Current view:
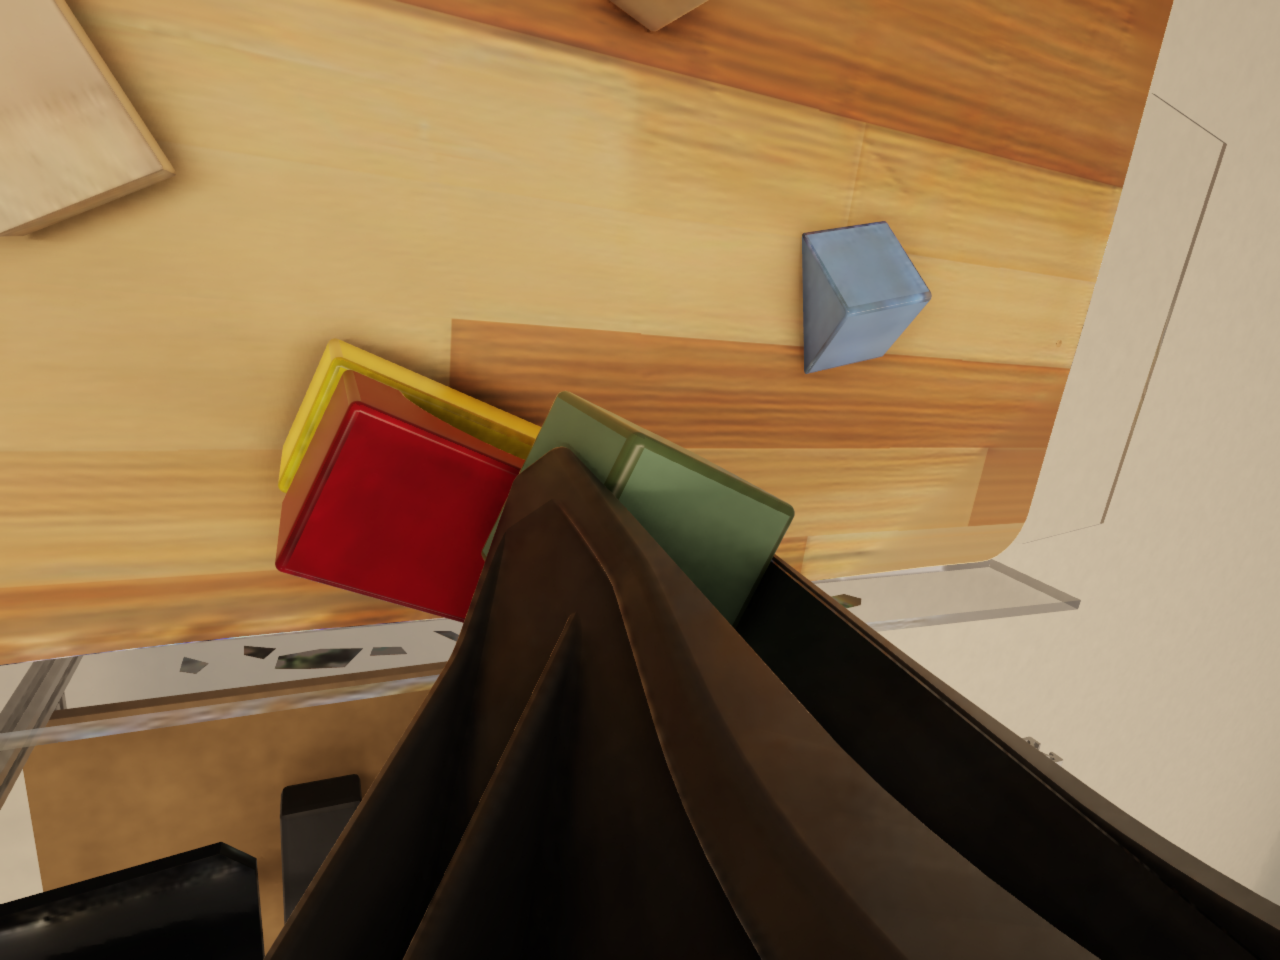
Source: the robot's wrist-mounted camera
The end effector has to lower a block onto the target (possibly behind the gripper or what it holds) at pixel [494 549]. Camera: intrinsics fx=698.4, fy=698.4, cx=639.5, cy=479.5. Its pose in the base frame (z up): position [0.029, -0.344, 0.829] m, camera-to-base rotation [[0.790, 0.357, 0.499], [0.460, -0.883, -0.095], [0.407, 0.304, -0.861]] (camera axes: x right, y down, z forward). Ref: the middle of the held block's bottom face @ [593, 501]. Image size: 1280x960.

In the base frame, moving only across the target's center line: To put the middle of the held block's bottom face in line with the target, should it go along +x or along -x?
-x
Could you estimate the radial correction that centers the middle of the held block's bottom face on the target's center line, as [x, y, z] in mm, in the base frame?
[-8.8, -15.6, 0.0]
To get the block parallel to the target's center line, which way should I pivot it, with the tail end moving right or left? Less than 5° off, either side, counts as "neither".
neither
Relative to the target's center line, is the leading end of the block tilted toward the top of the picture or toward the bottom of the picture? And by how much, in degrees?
0°
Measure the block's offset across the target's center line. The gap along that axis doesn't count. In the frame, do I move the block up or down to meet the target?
down
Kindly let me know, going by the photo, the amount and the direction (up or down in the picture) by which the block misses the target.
Up, 9.1 mm
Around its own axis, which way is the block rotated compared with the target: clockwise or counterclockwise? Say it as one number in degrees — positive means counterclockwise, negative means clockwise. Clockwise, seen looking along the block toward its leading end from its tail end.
0
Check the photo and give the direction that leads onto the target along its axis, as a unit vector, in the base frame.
[0.00, 0.00, -1.00]
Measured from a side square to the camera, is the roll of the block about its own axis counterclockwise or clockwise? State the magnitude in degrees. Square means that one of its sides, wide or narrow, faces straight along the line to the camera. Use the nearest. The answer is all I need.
Counterclockwise, 17°
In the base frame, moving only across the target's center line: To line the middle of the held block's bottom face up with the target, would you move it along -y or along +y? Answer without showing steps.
-y
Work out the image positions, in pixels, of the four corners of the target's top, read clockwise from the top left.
[353, 398], [670, 531], [600, 664], [271, 573]
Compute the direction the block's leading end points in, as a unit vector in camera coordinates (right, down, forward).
[-0.43, -0.30, 0.85]
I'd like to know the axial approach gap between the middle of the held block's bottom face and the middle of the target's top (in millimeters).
7.6 mm
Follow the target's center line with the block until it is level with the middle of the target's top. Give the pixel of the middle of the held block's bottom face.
[578, 487]
